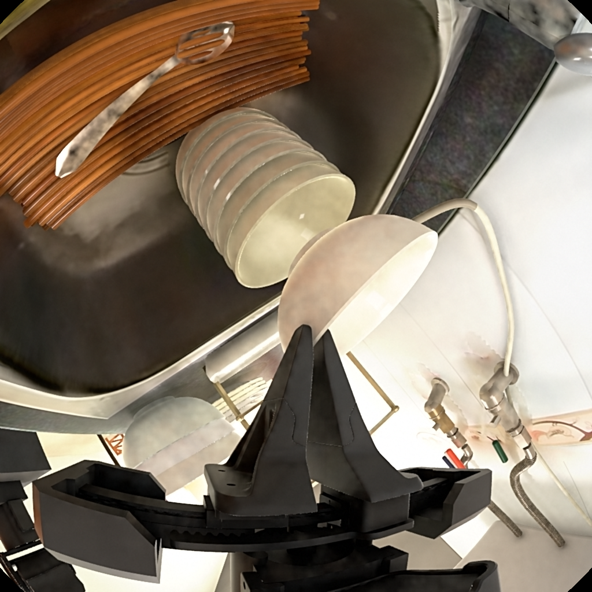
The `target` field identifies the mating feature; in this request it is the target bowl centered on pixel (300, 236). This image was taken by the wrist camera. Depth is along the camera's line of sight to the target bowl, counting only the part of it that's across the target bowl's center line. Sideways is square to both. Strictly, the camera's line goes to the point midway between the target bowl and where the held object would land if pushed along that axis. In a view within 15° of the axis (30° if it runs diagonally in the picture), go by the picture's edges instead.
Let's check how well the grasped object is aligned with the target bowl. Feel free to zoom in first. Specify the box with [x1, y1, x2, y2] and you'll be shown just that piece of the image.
[90, 60, 400, 370]
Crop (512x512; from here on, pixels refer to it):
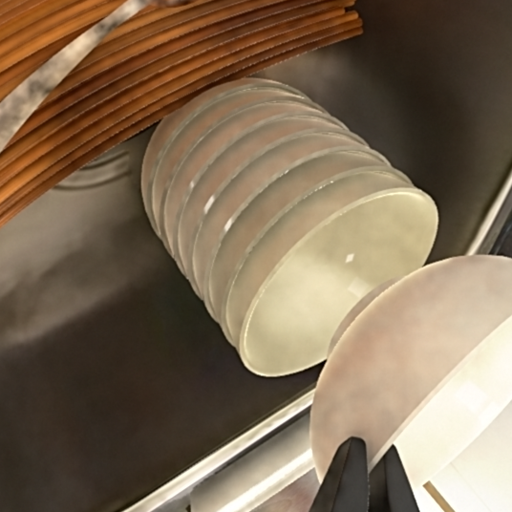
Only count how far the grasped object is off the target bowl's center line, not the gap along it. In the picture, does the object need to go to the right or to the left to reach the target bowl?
It needs to go to the right.
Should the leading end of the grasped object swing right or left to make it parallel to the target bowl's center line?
right
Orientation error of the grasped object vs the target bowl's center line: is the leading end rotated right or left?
left
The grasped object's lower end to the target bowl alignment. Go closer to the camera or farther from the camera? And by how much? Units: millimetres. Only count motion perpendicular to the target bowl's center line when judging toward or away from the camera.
farther, 24 mm
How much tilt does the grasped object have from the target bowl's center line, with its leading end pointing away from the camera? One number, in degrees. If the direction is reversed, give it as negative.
6
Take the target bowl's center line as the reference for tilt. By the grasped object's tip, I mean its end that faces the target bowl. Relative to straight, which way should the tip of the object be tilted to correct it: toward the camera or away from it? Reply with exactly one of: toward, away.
toward
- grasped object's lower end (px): (376, 327)
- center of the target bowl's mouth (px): (347, 291)
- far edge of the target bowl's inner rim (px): (374, 321)
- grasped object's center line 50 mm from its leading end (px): (467, 415)
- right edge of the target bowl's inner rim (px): (433, 214)
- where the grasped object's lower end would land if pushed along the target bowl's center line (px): (328, 276)
